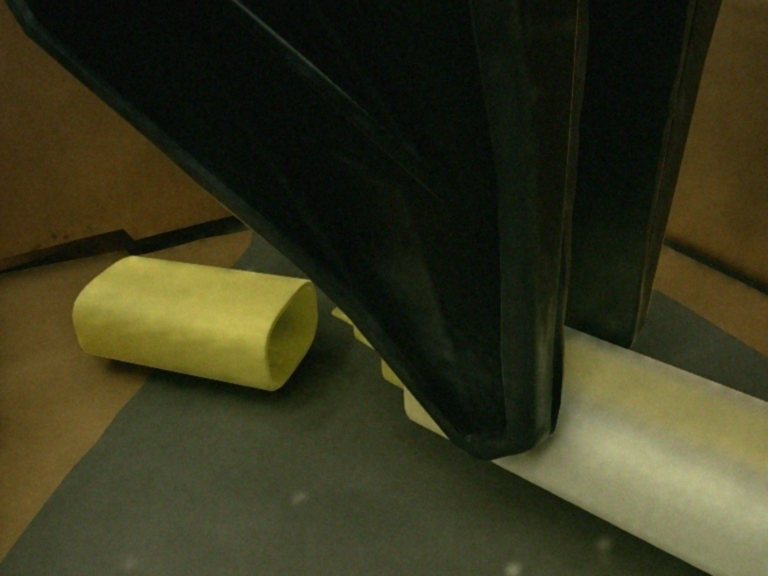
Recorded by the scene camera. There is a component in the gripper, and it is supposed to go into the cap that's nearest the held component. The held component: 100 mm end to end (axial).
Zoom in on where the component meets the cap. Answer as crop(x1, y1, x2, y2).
crop(140, 160, 410, 430)
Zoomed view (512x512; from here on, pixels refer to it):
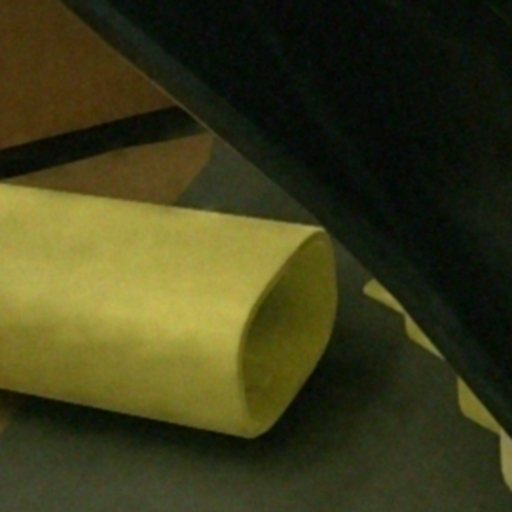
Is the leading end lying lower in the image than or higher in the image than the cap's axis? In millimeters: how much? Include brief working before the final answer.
Leading end at (380, 279), cap at (290, 329)
Gap along the axis ≈ 11.7 mm
Pushed straight in, it lands at (264, 261)
Its miss has a component of 62.8 px up in the image
Scale that way ≈ 10.35 px/mm
Offset = 62.8 / 10.35 = 6.1 mm
Answer: 6.1 mm higher
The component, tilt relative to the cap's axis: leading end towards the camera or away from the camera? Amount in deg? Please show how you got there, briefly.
If it were straight, the component would be seen about 71° from end-on
It's seen about 54° from end-on
Its tail end leans 71 - 54 = 17° towards the camera, so its leading end points away from the camera
Answer: 17° away
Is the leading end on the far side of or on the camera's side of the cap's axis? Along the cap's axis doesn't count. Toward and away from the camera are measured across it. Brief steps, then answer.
Leading end at (380, 279), cap at (290, 329)
Gap along the axis ≈ 11.7 mm
Pushed straight in, it lands at (264, 261)
Its miss has a component of 37.5 px towards the camera
Scale that way ≈ 4.13 px/mm
Offset = 37.5 / 4.13 = 9.1 mm
Answer: camera's side
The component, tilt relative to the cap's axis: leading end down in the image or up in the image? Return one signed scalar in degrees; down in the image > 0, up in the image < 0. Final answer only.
-13
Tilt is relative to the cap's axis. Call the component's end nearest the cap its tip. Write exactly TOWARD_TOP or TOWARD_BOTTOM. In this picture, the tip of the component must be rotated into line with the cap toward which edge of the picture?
TOWARD_BOTTOM
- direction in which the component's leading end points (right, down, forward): [-0.77, -0.31, 0.55]
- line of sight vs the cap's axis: 67°
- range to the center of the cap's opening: 13.9 cm
